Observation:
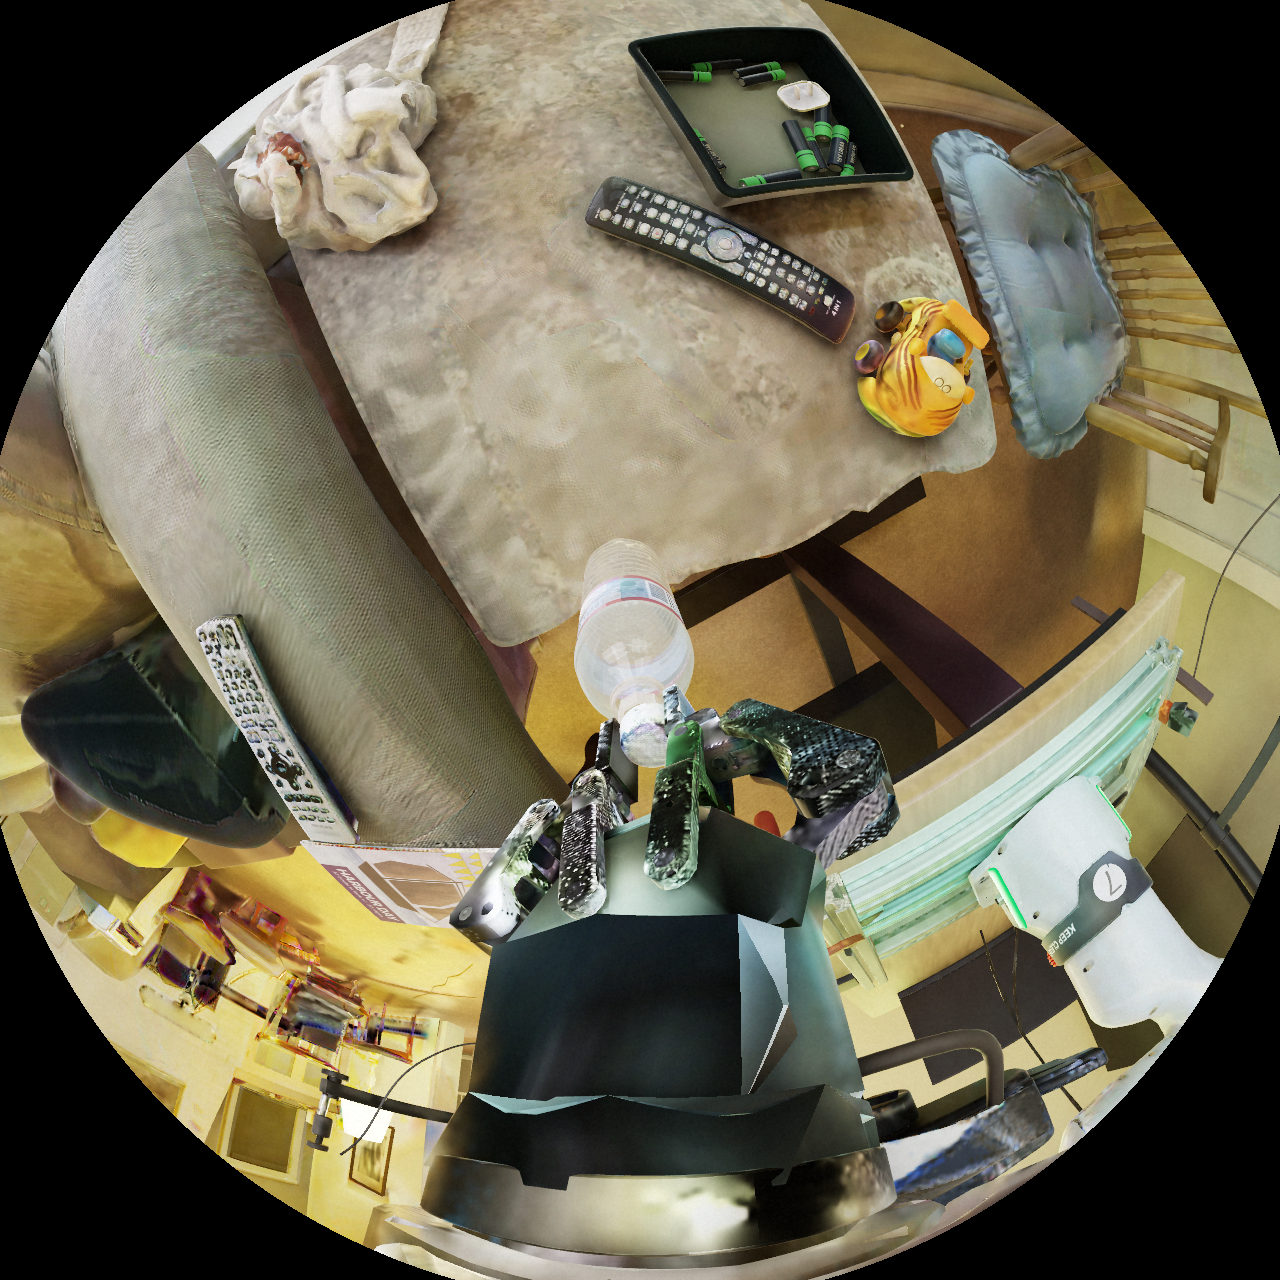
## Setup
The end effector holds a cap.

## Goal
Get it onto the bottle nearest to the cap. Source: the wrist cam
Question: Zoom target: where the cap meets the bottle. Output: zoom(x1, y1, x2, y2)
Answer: zoom(590, 660, 710, 780)
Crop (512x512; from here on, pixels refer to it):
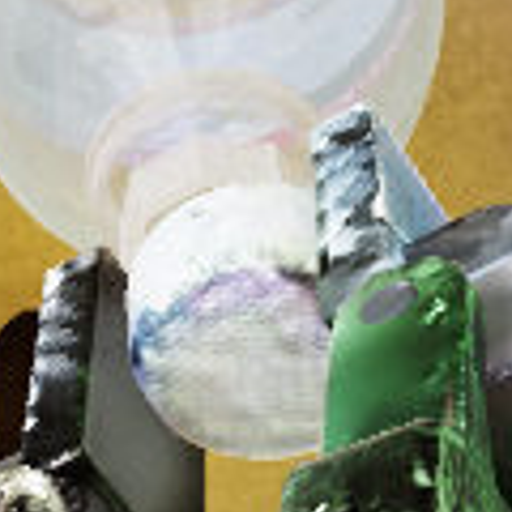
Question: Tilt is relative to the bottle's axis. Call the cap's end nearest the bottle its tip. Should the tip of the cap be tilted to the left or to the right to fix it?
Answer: The tip should be tilted to the left.
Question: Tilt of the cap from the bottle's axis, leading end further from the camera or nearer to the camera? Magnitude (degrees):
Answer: further, 6 deg
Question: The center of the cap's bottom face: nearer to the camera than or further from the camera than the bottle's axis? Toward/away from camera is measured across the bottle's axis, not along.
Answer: nearer
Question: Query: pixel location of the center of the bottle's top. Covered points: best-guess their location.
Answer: (221, 256)
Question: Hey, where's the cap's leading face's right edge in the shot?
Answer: (398, 279)
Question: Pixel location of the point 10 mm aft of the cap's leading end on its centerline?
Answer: (267, 355)
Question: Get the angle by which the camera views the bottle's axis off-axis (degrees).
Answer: 39 deg
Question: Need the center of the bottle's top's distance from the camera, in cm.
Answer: 20.6 cm
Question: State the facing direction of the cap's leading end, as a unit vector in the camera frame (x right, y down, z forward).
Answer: [-0.02, -0.39, 0.92]
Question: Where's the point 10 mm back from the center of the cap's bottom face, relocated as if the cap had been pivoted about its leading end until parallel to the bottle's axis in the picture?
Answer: (273, 362)
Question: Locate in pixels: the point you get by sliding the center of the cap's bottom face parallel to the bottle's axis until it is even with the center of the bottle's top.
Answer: (252, 223)
